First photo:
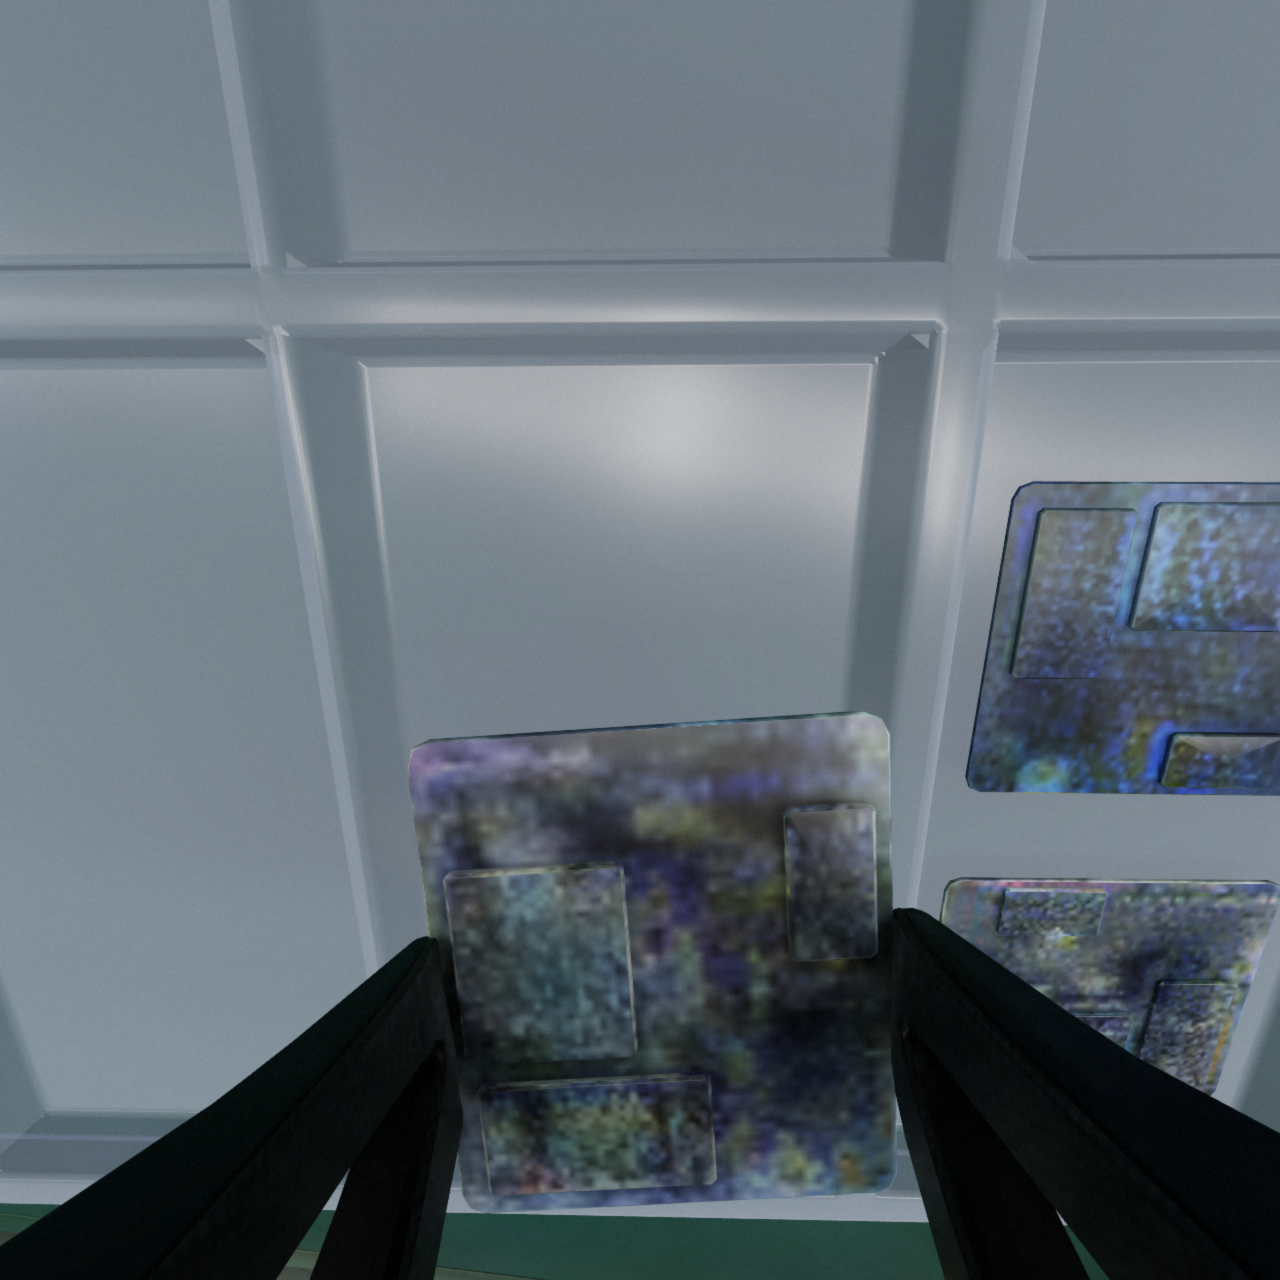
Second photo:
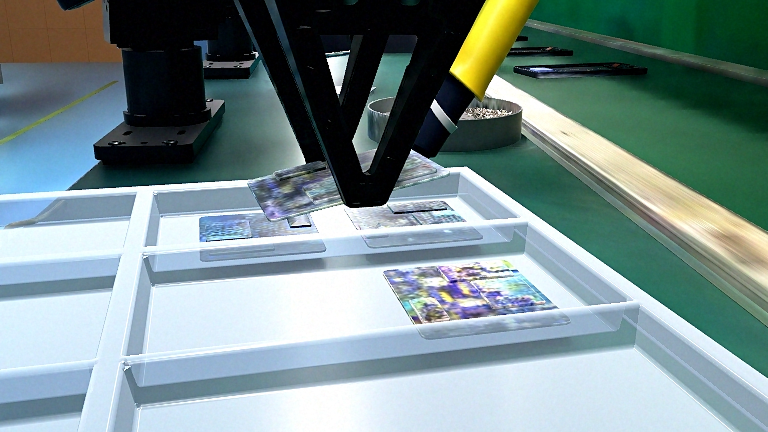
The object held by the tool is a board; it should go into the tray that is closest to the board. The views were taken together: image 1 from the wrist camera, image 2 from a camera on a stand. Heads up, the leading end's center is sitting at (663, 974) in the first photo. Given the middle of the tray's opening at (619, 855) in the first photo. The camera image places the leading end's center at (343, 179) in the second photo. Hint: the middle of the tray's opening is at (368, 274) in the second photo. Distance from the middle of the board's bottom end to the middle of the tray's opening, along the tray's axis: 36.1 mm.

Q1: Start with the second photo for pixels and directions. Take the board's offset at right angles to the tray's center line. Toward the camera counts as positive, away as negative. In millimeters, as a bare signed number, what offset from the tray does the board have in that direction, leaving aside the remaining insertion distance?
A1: -5.7

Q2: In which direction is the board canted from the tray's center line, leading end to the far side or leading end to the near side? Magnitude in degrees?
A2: 1.3° to the far side

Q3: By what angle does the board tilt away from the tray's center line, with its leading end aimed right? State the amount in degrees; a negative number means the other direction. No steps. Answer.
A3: 9.9

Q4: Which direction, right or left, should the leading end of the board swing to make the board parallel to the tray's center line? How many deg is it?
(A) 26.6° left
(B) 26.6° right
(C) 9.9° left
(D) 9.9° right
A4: C

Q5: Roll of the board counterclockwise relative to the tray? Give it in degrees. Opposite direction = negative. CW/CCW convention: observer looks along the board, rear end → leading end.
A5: 3.9
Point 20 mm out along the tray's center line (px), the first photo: (612, 935)
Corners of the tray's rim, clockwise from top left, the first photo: (285, 331), (941, 326), (837, 1196), (416, 1188)
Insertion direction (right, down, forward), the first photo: [0.02, -0.33, 0.94]
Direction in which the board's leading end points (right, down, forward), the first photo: [0.01, -0.16, 0.99]
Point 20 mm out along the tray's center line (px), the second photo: (368, 224)
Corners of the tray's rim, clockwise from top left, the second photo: (141, 252), (528, 221), (634, 300), (122, 355)
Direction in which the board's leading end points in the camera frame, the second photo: [0.17, 0.93, 0.33]
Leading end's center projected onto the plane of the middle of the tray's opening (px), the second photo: (344, 269)
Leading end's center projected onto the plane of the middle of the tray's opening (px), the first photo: (661, 816)
